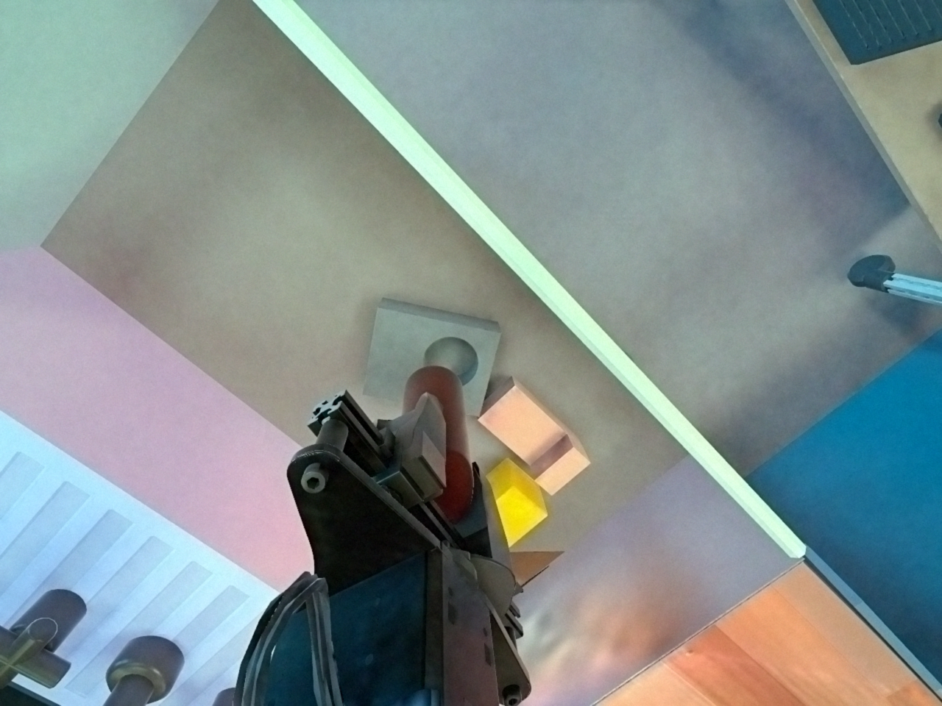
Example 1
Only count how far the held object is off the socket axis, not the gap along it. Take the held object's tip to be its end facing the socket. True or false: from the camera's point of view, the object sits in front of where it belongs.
False

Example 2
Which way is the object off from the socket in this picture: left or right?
left

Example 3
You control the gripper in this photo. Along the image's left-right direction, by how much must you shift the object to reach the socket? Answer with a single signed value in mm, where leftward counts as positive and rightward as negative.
-7.7 mm

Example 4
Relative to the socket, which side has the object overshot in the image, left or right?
Left
